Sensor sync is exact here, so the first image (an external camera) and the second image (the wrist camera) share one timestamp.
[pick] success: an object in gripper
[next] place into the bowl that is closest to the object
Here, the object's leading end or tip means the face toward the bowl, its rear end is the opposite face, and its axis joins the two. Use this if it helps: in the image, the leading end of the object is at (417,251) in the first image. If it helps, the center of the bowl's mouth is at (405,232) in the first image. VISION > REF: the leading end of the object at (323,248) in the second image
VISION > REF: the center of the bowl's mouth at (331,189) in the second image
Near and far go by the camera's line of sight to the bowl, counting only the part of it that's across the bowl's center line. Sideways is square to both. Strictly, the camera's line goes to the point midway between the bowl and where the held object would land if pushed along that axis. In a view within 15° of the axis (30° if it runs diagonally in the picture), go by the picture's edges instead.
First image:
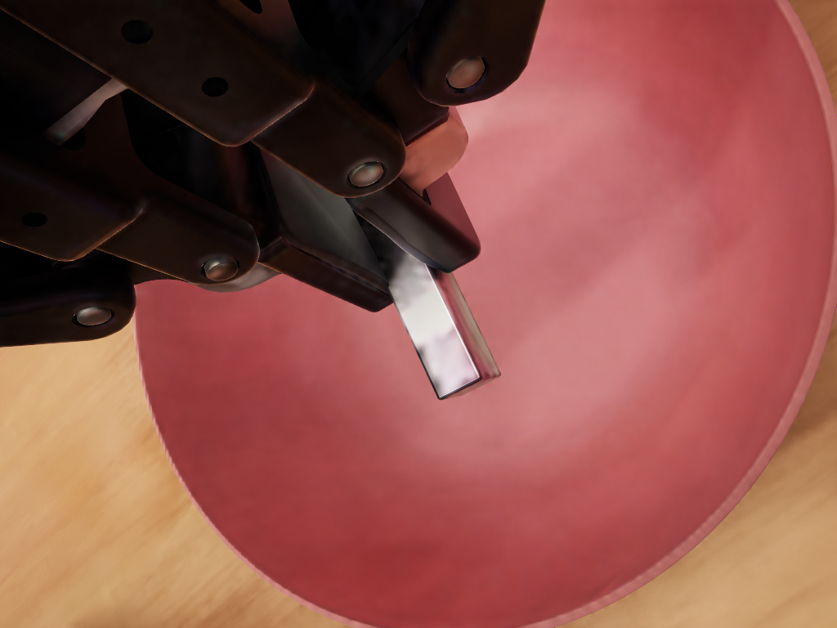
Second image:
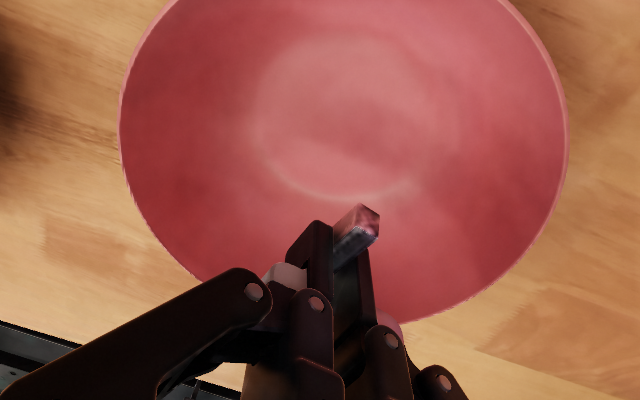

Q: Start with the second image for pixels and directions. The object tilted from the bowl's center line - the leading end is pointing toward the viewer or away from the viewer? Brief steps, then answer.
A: If it were straight, the object would be seen about 42° from end-on
It's seen about 50° from end-on
Its rear end leans 50 - 42 = 8° away from the viewer, so its leading end points toward the viewer
Answer: Toward
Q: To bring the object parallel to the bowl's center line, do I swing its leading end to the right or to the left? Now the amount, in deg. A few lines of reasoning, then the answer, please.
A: Leading end at (323,248)
10 mm back along its center line: (319,269)
If it were straight, that would be at (321,266)
The difference has a component of 1.6 px to the left
At about 2.78 px/mm, that's 1.6 / 2.78 = 0.6 mm
Its rear end leans asin(0.6 / 10) = 3° that way, so its leading end points to the right
Answer: Left, 3 degrees
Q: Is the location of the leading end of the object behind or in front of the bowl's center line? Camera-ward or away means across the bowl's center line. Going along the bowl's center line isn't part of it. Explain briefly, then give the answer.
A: The second image: leading end at (323,248), bowl at (331,189)
The first image: leading end at (417,251), bowl at (405,232)
Let g be the gap along the axis, d the offset away from the second image's camera, and s the offset to the right in the second image
s ≈ 0.2 mm
In the second image it looks 22.3 mm out along the axis: 0.56 g + 0.83 d = 22.3
In the first image it looks -3.6 mm out along the axis: 0.53 g - 0.83 d - 0.14 s = -3.6
Solving: g = 17.2 mm, d = 15.3 mm
Answer: Behind
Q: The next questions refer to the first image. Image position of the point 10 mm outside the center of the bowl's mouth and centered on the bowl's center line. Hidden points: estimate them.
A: (382,221)
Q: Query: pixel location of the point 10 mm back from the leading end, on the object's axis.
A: (395,246)
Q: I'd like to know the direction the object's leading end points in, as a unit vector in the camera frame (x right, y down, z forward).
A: [0.40, 0.01, 0.91]
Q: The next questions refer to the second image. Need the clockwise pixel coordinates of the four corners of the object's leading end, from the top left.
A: (277,275), (359,201), (380,214), (295,285)
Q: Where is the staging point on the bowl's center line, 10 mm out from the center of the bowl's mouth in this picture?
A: (329,204)
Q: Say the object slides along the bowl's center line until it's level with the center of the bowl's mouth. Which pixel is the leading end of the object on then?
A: (327,220)
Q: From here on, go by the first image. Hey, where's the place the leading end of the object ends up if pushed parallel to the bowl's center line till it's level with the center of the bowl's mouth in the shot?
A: (456,267)
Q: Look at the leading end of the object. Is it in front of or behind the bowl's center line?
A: In front
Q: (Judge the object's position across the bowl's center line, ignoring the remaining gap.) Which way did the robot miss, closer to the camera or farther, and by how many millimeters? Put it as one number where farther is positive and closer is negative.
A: -15.1 mm
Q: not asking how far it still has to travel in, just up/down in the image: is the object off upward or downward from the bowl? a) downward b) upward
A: a
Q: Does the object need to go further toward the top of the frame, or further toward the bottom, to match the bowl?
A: Further toward the top
